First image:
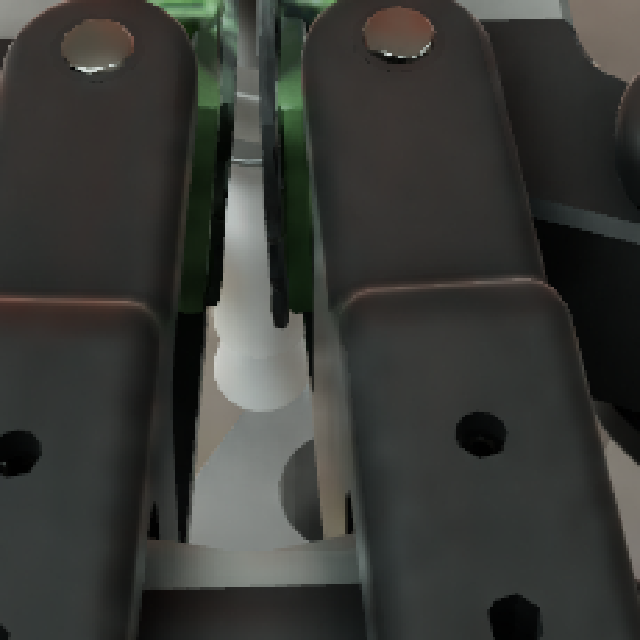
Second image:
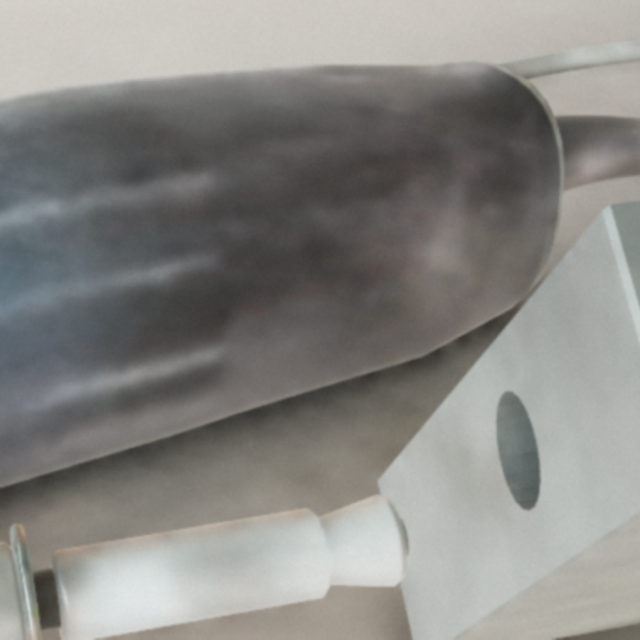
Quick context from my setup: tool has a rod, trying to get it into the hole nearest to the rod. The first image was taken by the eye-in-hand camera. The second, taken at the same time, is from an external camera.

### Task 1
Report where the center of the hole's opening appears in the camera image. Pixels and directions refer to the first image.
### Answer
(343, 489)

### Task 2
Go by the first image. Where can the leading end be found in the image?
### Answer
(262, 379)

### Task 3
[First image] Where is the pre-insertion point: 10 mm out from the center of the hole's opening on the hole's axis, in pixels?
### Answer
(344, 432)

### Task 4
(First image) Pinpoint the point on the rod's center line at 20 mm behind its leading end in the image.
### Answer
(260, 249)

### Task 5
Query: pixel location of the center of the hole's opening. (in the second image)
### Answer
(517, 450)

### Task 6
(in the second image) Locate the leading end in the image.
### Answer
(402, 537)

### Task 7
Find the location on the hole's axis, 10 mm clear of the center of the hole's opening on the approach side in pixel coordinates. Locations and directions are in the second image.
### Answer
(434, 464)

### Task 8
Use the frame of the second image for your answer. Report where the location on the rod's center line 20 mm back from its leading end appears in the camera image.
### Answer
(223, 568)

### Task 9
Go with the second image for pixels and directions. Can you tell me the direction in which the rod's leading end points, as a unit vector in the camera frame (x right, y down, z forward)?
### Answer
[0.97, -0.13, 0.21]

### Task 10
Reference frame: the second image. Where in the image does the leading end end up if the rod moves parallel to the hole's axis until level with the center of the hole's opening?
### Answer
(543, 513)

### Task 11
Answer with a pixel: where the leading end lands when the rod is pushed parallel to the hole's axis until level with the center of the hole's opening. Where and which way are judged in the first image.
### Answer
(264, 474)

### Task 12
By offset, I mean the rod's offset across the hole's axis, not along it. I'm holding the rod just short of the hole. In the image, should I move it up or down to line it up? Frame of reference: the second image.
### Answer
up

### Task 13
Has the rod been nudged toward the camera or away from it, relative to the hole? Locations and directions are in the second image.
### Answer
Toward it
